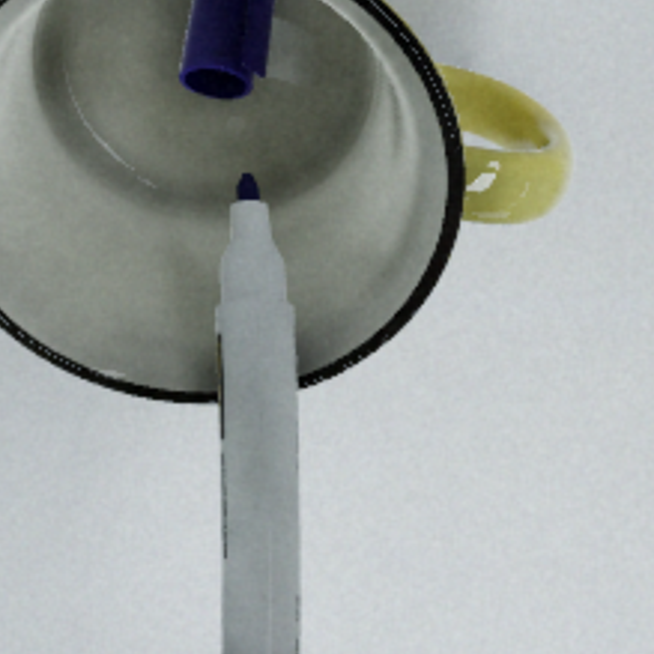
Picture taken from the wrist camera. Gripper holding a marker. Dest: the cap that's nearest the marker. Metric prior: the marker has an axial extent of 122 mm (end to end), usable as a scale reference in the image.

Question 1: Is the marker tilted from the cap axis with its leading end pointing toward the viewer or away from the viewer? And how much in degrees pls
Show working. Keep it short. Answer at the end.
If it were straight, the marker would be seen about 68° from end-on
It's seen about 66° from end-on
Its back end leans 68 - 66 = 2° toward the viewer, so its leading end points away from the viewer
Final answer: 2 deg away
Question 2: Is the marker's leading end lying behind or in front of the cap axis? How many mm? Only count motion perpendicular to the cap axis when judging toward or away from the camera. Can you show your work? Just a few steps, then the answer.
Leading end at (246, 172), cap at (215, 83)
Gap along the axis ≈ 21.9 mm
Pushed straight in, it lands at (260, 79)
Its miss has a component of 11.9 px toward the viewer
Scale that way ≈ 2.16 px/mm
Offset = 11.9 / 2.16 = 5.5 mm
Final answer: 5.5 mm in front
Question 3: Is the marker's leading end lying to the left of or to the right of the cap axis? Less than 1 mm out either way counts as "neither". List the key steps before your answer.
Leading end at (246, 172), cap at (215, 83)
Gap along the axis ≈ 21.9 mm
Pushed straight in, it lands at (260, 79)
Its miss has a component of 43.7 px to the right
Scale that way ≈ 4.89 px/mm
Offset = 43.7 / 4.89 = 8.9 mm
Final answer: right
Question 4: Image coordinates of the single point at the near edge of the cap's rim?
(216, 69)
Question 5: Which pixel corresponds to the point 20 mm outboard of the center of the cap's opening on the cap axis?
(202, 166)
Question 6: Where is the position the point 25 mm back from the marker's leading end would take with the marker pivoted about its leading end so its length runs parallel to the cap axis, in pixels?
(228, 290)
